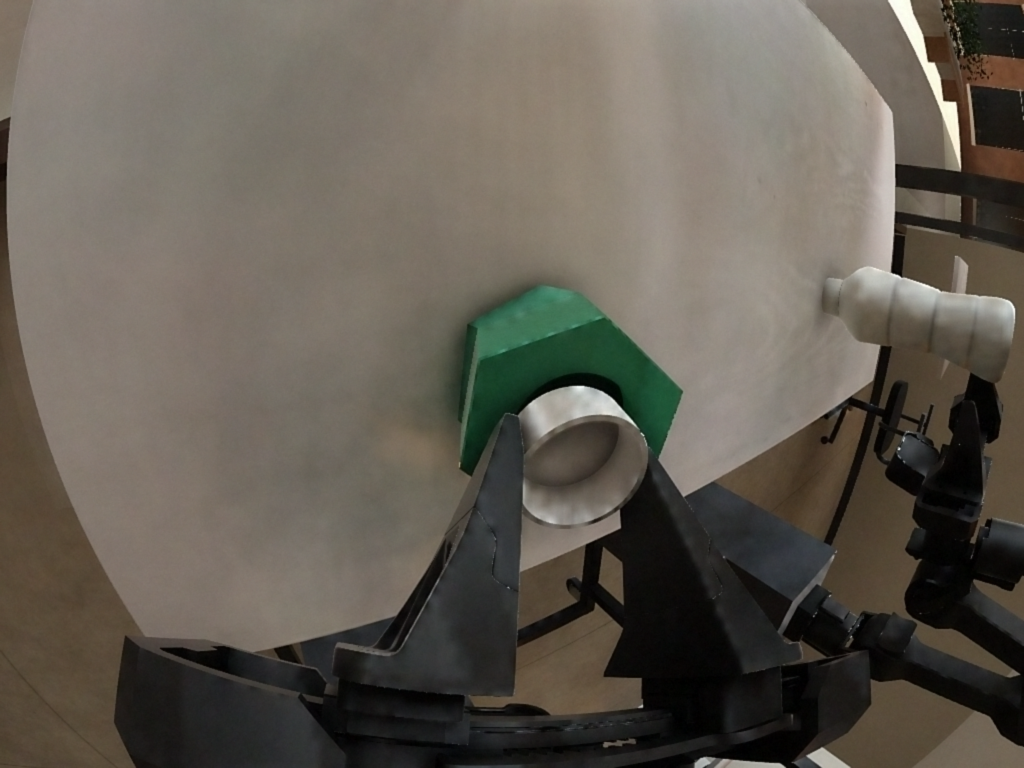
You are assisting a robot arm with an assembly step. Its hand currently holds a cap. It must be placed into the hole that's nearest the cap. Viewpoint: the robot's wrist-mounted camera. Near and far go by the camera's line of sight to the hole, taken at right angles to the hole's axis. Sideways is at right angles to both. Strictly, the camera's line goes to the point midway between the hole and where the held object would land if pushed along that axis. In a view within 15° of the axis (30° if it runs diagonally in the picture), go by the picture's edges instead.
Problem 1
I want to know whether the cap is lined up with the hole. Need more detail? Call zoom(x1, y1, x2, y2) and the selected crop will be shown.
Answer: zoom(410, 280, 700, 570)
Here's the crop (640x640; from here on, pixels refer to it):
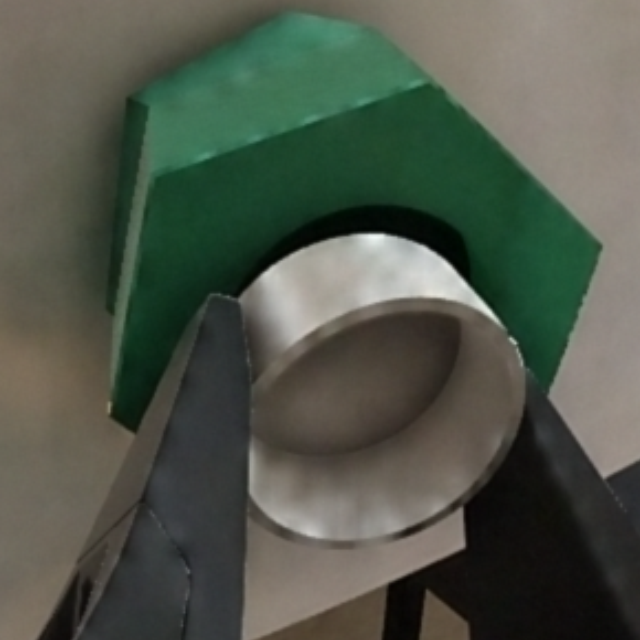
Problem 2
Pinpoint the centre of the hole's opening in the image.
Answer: (360, 335)
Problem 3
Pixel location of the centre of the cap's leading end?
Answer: (340, 350)
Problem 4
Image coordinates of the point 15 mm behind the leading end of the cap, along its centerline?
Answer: (370, 414)
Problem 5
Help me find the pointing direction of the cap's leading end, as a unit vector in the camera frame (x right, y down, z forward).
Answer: [-0.16, -0.43, 0.89]
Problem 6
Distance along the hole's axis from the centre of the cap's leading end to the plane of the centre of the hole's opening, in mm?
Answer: 4 mm
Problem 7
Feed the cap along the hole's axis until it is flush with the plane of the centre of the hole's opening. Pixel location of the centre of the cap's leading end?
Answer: (335, 336)
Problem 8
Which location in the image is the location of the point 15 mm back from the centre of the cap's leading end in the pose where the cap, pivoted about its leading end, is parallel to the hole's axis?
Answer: (362, 409)
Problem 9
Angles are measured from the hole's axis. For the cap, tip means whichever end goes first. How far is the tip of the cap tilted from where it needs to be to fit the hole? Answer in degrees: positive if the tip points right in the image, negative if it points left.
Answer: -3°
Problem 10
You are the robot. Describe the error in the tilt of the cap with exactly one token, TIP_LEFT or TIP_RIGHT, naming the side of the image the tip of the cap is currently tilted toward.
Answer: TIP_LEFT
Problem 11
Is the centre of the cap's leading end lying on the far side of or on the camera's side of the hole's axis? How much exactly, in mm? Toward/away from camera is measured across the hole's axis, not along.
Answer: camera's side, 1 mm
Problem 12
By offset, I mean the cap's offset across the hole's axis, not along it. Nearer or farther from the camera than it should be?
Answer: nearer
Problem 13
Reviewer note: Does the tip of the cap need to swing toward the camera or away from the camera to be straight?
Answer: The tip needs to swing 4° away from the camera.
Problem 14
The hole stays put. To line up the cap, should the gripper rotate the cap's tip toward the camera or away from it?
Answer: Rotate the tip 4° away from the camera.
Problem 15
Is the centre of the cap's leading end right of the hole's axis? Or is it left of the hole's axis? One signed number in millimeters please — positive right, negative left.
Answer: -3
